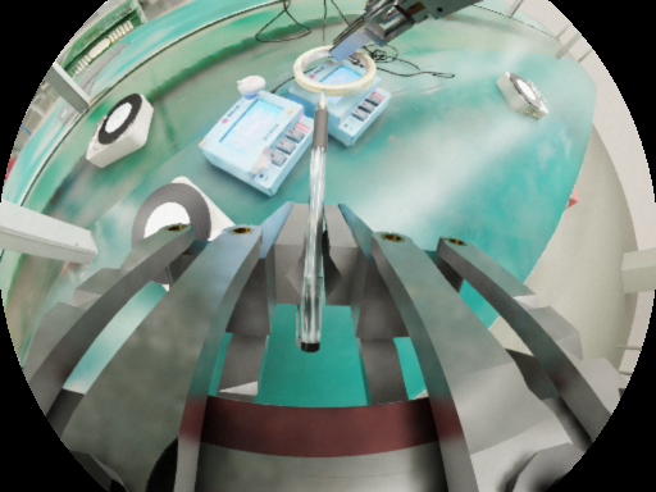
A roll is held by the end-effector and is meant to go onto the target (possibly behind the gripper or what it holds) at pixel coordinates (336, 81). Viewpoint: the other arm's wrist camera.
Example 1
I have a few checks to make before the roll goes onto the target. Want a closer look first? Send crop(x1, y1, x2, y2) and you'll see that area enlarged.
crop(280, 10, 450, 180)
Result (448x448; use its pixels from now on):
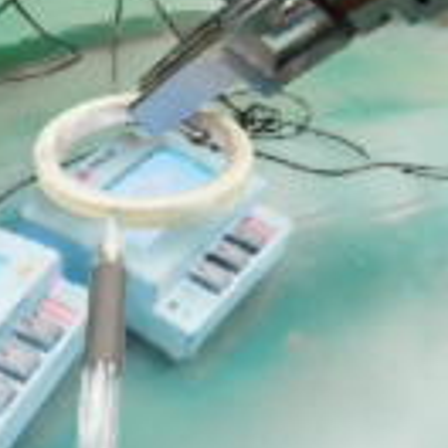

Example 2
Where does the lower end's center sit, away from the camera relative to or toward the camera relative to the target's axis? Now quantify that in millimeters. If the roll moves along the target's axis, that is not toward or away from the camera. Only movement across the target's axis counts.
Can't tell exactly from this view: somewhere between 5.0 mm toward and 7.0 mm away. I'd look again from closer, or from another side.

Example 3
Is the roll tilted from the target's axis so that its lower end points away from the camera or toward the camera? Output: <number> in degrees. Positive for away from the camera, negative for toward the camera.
0.7

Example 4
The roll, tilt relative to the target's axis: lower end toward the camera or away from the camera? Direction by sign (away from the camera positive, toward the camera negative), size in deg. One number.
0.7

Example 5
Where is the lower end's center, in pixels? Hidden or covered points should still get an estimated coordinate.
x=143, y=163

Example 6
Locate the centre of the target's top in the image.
x=148, y=189

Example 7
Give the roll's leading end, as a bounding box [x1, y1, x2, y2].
[38, 111, 249, 230]

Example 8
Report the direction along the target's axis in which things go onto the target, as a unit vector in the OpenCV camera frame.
[-0.08, 0.15, 0.99]

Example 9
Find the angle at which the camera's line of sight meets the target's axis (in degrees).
50.1°

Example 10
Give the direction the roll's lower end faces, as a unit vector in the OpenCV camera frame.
[0.04, 0.15, 0.99]

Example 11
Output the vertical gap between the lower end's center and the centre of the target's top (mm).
14.3 mm

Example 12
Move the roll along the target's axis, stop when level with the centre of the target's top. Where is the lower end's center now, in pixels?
x=140, y=185

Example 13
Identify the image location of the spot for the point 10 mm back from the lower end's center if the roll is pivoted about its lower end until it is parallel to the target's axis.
x=145, y=147
